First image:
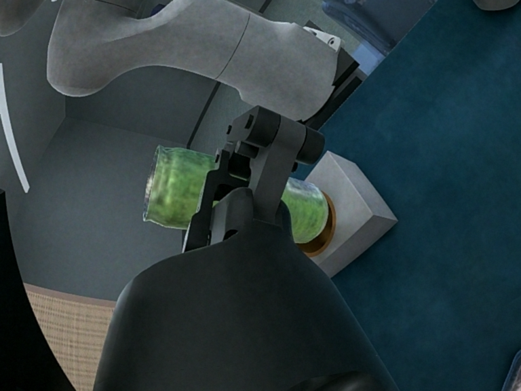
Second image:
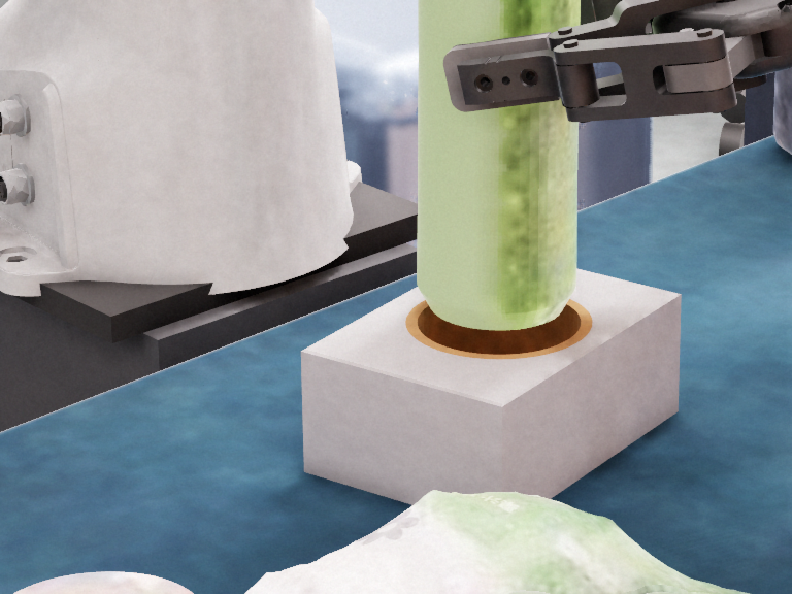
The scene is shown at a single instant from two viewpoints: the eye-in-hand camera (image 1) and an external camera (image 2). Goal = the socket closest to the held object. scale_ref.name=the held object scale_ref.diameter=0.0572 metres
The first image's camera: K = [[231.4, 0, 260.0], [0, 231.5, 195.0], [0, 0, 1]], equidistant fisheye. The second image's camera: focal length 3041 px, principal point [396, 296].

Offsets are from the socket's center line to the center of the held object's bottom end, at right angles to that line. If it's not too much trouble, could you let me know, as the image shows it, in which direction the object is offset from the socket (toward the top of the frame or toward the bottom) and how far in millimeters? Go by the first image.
Toward the top of the frame, 8.6 mm
